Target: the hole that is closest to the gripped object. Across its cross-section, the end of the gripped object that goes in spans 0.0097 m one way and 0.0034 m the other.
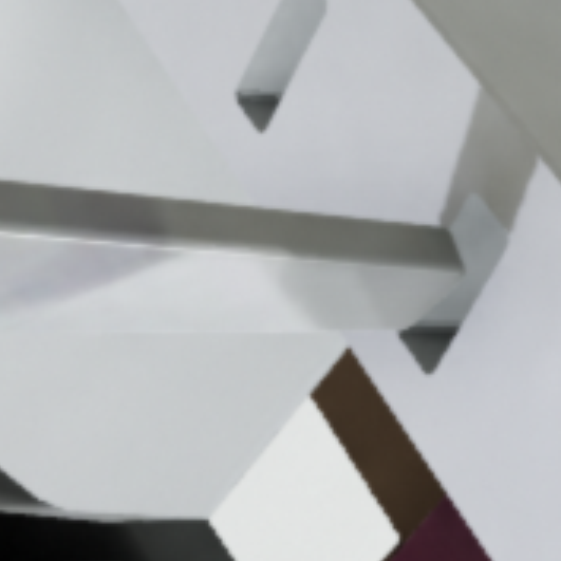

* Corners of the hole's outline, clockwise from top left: (473, 188), (512, 239), (429, 380), (393, 328)
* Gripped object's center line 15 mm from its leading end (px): (220, 268)
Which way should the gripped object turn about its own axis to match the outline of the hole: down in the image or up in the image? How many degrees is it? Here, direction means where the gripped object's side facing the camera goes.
Up, 16 degrees
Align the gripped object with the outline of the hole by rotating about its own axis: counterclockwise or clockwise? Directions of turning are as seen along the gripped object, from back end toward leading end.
Counterclockwise
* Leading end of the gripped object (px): (433, 279)
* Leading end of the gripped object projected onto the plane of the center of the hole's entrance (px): (453, 280)
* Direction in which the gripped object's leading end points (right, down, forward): [0.81, 0.09, 0.59]
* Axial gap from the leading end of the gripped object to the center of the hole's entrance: 1.6 mm
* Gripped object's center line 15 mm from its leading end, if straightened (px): (220, 270)
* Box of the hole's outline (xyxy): [393, 188, 512, 380]
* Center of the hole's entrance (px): (451, 284)
